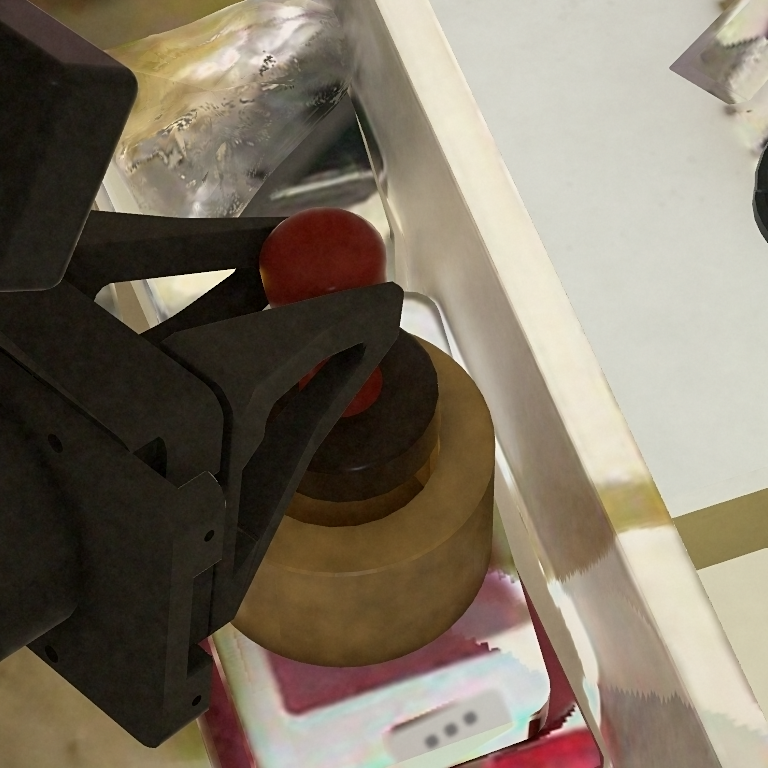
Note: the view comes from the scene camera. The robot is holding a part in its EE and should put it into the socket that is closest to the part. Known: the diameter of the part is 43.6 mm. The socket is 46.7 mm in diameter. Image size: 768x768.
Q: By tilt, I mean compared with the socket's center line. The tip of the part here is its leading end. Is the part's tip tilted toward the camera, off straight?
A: No.
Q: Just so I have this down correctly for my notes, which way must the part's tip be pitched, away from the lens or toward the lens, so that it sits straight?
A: Toward
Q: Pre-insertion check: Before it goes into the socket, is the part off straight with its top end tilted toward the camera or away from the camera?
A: Its top end is tilted 2.5° toward the camera.
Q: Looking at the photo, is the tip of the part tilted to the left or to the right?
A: To the right.
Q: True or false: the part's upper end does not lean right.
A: true
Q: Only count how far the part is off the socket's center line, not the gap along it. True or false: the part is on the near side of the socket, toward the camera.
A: False
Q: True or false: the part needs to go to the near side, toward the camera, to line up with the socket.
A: True
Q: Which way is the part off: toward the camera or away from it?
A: Away from the camera, 1.7 mm.
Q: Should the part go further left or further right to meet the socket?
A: left
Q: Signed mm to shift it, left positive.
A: 2.0 mm
